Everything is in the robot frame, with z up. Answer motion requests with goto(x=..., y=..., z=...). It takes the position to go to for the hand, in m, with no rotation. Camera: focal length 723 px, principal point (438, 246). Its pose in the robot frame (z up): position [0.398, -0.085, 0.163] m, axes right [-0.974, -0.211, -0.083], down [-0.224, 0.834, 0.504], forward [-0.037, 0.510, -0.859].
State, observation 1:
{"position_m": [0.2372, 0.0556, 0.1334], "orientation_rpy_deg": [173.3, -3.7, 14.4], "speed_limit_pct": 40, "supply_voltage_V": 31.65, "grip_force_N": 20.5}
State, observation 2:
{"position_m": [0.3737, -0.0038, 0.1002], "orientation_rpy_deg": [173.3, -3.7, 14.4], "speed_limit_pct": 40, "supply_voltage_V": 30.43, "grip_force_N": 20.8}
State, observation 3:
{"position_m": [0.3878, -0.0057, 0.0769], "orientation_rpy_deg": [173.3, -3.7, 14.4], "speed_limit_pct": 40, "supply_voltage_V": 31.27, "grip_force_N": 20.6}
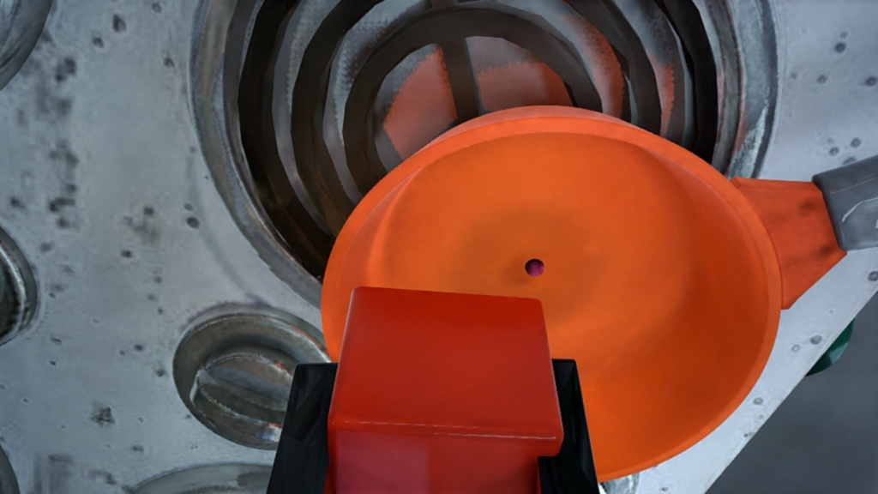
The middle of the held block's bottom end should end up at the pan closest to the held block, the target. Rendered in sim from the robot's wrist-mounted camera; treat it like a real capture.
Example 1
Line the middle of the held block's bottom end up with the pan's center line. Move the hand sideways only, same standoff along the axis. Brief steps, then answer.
Now at [0.3878, -0.0057, 0.0769]
Move by [-0.0208, 0.0058, 0.0000]
x: 0.3878 - 0.0208 = 0.3670
y: -0.0057 + 0.0058 = 0.0001
z: 0.0769 + 0.0000 = 0.0769
=> goto(x=0.3670, y=0.0001, z=0.0769)
